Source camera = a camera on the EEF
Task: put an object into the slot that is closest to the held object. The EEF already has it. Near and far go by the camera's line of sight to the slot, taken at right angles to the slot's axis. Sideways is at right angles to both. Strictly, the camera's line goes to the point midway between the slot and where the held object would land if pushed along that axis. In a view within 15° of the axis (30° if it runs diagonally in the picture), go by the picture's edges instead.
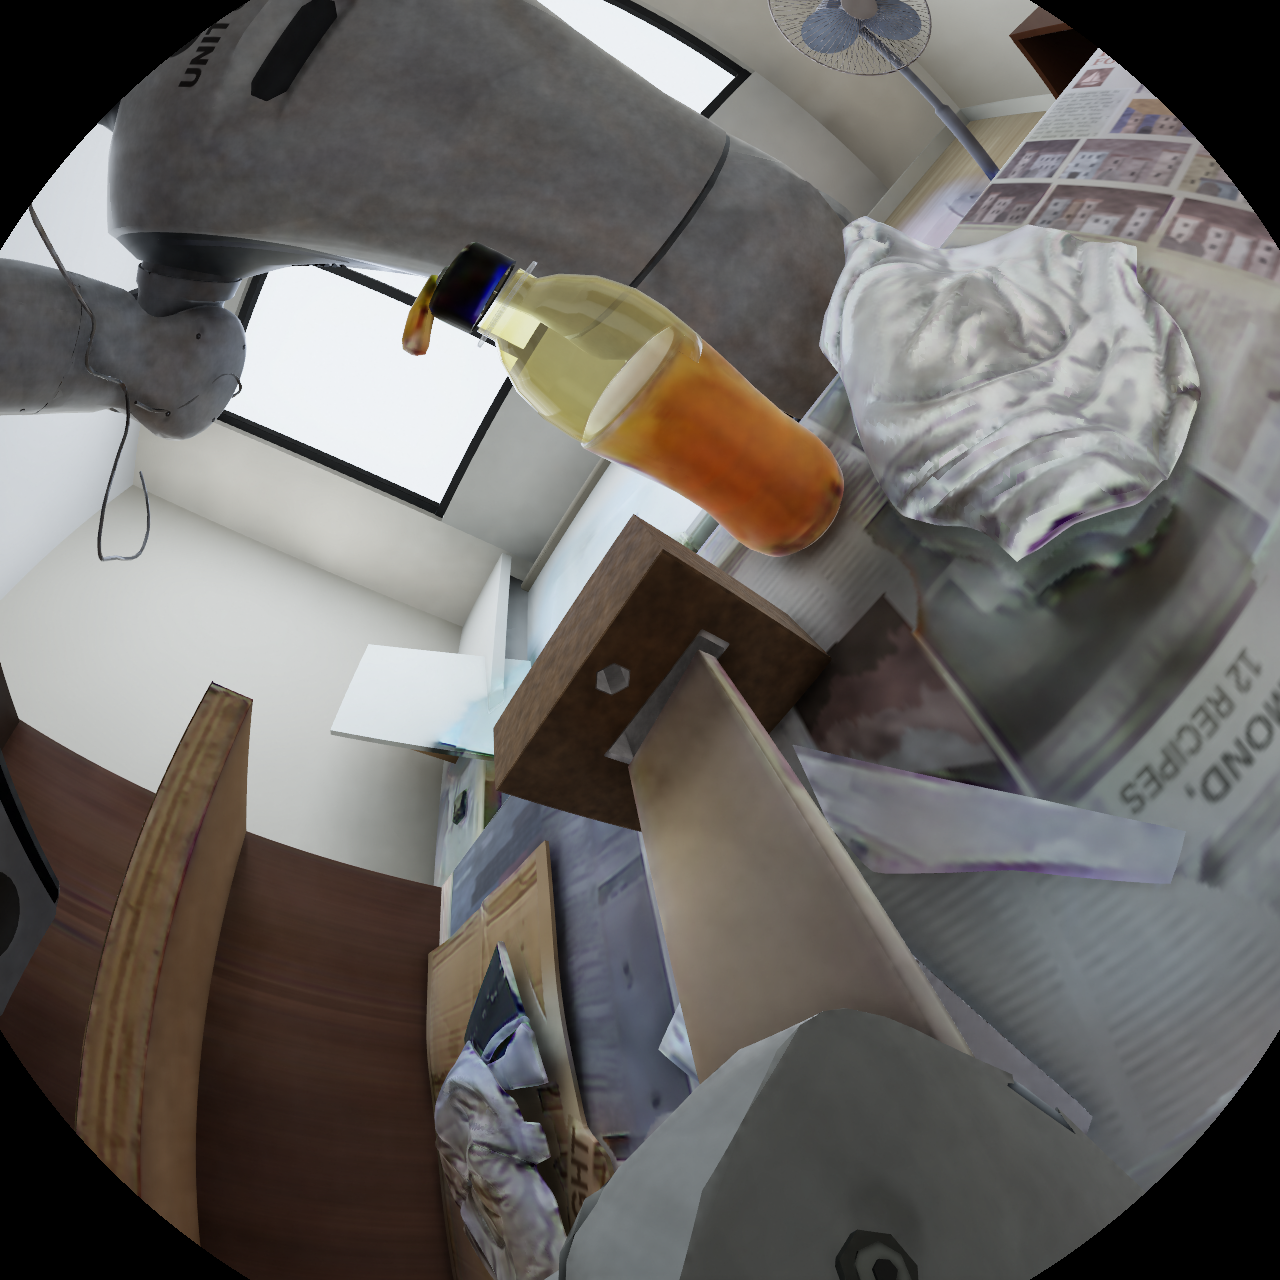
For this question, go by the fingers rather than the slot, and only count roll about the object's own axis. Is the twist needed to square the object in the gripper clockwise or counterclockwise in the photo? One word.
counterclockwise
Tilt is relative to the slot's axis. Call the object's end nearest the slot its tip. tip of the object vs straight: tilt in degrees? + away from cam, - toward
+11°
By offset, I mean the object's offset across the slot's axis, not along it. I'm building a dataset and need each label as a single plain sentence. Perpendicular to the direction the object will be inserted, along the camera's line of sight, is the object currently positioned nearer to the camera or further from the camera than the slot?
It is positioned further from the camera.
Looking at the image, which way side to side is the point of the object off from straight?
Right
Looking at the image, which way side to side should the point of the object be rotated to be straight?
Left
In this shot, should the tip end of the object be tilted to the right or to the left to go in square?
It should be tilted to the left.
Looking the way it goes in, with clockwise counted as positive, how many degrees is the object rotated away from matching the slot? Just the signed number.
-5
